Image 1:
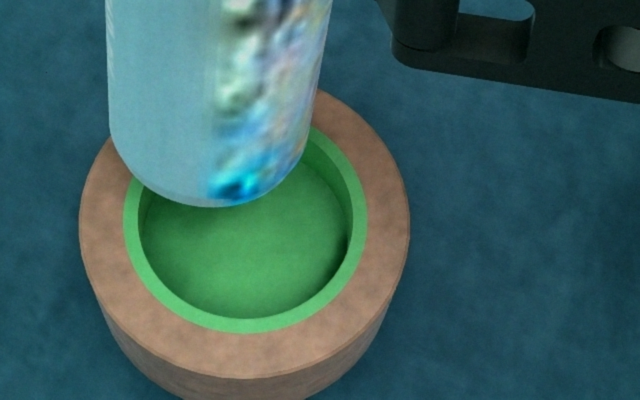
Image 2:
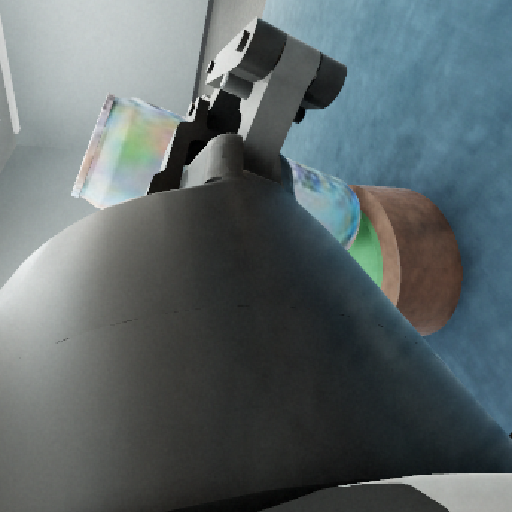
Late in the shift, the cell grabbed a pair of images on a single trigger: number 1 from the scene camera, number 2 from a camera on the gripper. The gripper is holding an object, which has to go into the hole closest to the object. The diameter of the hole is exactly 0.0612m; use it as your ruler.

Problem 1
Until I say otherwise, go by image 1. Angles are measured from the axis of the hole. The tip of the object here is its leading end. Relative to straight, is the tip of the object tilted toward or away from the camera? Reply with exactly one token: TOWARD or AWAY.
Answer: TOWARD
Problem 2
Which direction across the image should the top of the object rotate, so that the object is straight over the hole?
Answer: Left
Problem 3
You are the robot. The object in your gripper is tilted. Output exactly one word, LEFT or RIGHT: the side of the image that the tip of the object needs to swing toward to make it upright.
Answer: RIGHT
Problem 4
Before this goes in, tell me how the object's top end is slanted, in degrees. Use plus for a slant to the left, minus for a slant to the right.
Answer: -5°
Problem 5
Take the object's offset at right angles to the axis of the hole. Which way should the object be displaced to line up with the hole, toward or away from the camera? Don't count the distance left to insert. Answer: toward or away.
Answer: toward
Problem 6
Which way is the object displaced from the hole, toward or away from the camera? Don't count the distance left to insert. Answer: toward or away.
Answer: away
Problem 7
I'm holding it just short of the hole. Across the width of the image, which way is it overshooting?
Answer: To the left.
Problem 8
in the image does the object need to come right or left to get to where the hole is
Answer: right
